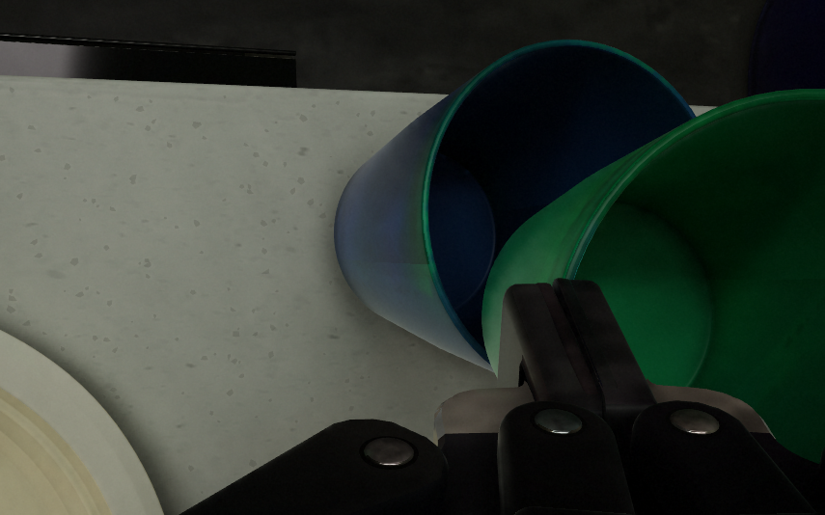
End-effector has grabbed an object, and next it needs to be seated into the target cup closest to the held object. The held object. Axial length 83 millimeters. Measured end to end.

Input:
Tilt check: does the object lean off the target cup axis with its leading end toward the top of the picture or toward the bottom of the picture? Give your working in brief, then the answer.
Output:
Leading end at (599, 315)
50 mm back along its center line: (709, 341)
If it were straight, that would be at (769, 320)
The difference has a component of 17.7 px toward the bottom of the picture
At about 5.91 px/mm, that's 17.7 / 5.91 = 3.0 mm
Its tail end leans asin(3.0 / 50) = 3° that way, so its leading end points toward the top of the picture
=> Up
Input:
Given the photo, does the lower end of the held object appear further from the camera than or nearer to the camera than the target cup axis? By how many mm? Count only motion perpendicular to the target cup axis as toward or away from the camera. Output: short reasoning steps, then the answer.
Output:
Leading end at (599, 315), target cup at (584, 216)
Gap along the axis ≈ 8.2 mm
Pushed straight in, it lands at (576, 315)
Its miss has a component of 12.6 px nearer to the camera
Scale that way ≈ 3.9 px/mm
Offset = 12.6 / 3.9 = 3.2 mm
=> Nearer, 3.2 mm
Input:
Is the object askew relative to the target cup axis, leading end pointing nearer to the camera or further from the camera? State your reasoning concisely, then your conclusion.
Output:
If it were straight, the object would be seen about 35° from end-on
It's seen about 22° from end-on
Its tail end leans 35 - 22 = 13° nearer to the camera, so its leading end points further from the camera
=> Further
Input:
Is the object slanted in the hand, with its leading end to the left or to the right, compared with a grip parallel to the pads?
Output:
Left
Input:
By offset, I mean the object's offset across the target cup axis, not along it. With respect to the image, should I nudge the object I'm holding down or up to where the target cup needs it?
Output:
up
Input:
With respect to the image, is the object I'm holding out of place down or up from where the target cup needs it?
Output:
down
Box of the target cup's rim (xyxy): [428, 46, 723, 392]
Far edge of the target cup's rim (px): (723, 213)
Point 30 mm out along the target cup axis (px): (672, 207)
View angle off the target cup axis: 34 degrees
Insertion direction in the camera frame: [-0.38, 0.07, 0.92]
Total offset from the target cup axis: 21.5 mm
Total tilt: 14 degrees
